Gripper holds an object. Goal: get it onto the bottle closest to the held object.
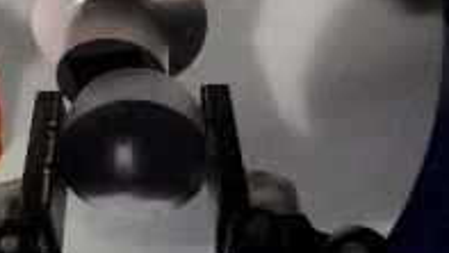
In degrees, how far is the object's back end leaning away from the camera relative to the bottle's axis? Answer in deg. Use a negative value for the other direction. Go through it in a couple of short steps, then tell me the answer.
If it were straight, the object would be seen about 50° from end-on
It's seen about 38° from end-on
Its back end leans 50 - 38 = 12° toward the camera, so its leading end points away from the camera
So: -12

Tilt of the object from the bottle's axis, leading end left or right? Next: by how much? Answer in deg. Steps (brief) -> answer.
Leading end at (136, 122)
10 mm back along its center line: (135, 145)
If it were straight, that would be at (134, 151)
The difference has a component of 0.3 px right
At about 3.75 px/mm, that's 0.3 / 3.75 = 0.1 mm
Its back end leans asin(0.1 / 10) = 1° that way, so its leading end points left
So: 1° left

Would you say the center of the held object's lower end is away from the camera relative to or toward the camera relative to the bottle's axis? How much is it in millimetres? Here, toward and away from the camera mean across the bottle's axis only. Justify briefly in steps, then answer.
Leading end at (136, 122), bottle at (111, 80)
Gap along the axis ≈ 7.9 mm
Pushed straight on, it lands at (137, 101)
Its miss has a component of 18.0 px away from the camera
Scale that way ≈ 2.4 px/mm
Offset = 18.0 / 2.4 = 7.5 mm
So: 7.5 mm away

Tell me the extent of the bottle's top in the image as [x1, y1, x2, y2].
[56, 38, 167, 117]

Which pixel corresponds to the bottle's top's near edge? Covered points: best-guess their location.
(114, 38)

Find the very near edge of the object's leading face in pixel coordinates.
(141, 67)
